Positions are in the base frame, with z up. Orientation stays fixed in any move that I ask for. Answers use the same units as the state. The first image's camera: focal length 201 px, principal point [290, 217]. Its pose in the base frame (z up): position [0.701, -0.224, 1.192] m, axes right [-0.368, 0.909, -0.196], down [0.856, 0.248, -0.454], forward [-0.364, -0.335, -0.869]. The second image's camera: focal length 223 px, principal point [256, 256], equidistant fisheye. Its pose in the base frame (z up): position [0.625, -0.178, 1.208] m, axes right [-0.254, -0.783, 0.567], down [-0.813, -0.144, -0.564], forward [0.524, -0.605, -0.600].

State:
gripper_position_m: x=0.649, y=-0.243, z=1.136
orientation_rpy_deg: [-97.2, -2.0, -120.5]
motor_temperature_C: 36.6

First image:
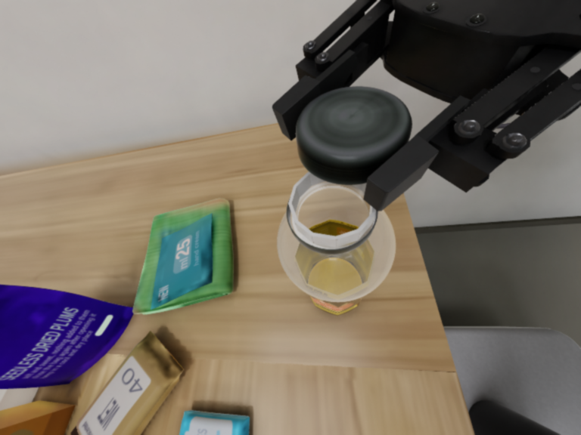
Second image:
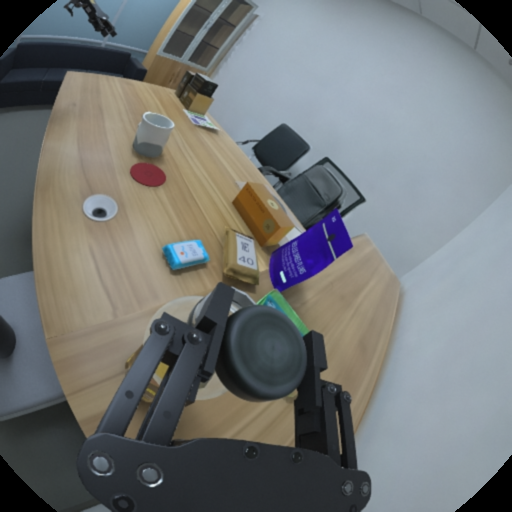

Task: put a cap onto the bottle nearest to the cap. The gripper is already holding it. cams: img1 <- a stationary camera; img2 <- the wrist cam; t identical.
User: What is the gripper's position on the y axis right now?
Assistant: -0.243 m
